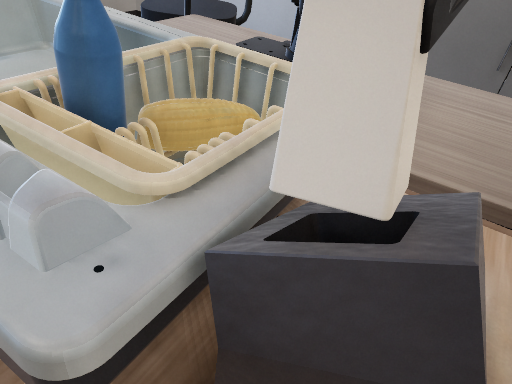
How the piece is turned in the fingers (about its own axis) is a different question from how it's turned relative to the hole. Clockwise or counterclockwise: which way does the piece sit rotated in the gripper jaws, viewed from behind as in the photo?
Counterclockwise

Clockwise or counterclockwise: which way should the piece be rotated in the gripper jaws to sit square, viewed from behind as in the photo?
Clockwise

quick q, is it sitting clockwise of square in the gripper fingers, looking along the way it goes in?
no

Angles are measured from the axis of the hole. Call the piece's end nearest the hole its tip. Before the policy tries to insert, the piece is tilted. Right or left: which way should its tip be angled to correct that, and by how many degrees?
Right, 14 degrees

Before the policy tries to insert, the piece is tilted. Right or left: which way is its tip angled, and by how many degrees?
Left, 14 degrees

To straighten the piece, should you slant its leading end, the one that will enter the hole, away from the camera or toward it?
toward

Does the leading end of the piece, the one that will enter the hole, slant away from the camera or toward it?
away

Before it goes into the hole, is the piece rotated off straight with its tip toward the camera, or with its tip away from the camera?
It's rotated with its tip away from the camera.

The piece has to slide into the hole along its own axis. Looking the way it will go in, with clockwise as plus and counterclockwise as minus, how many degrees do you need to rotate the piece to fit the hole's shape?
+2°

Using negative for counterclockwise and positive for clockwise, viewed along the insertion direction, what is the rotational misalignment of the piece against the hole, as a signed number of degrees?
-2°

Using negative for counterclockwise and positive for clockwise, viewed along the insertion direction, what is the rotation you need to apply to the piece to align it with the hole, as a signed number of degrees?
+2°
